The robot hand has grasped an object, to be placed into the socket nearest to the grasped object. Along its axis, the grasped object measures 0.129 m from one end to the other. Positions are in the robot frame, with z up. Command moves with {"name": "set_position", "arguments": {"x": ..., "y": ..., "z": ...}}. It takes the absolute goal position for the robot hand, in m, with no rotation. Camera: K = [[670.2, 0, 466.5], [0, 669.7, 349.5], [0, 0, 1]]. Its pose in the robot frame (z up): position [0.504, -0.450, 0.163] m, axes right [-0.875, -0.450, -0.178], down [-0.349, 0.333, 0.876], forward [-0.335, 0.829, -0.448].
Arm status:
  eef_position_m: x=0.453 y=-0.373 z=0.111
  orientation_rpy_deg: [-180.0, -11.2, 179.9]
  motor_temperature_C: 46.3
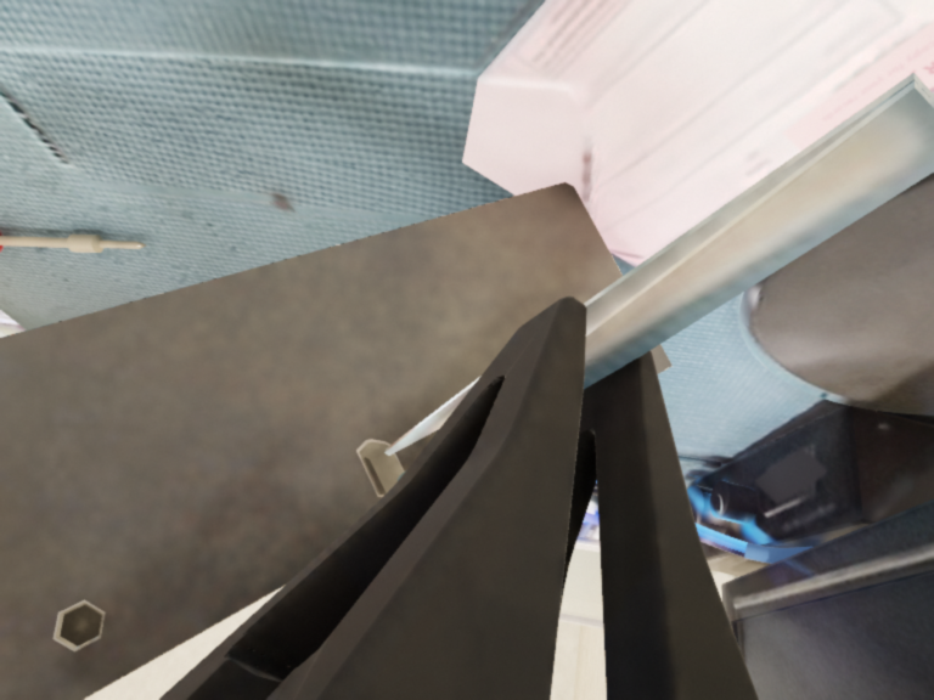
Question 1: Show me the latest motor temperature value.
46.3 C
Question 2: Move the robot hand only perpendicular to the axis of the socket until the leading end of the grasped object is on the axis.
{"name": "set_position", "arguments": {"x": 0.453, "y": -0.373, "z": 0.111}}
